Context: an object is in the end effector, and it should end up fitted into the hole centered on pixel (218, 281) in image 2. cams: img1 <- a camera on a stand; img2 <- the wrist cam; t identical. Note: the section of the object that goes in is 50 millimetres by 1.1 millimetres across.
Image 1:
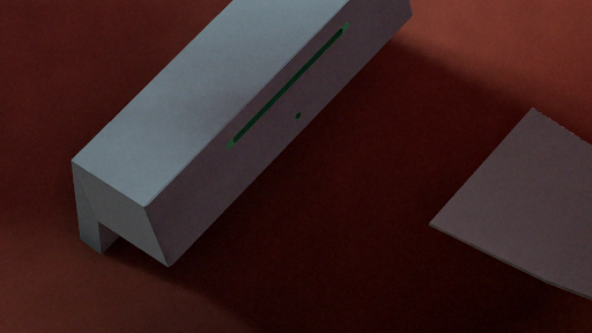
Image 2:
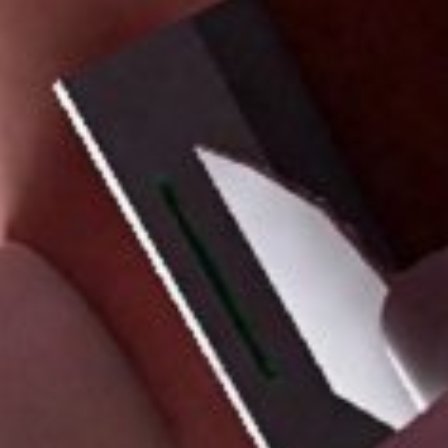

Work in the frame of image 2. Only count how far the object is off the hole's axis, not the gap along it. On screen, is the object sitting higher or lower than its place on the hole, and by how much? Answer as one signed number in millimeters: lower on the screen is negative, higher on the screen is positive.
+10 mm

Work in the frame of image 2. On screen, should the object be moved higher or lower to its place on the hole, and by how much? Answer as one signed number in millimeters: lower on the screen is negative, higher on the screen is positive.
-10 mm

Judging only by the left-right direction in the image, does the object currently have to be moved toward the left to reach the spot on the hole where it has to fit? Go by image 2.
No

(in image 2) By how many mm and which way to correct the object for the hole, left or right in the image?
3 mm right
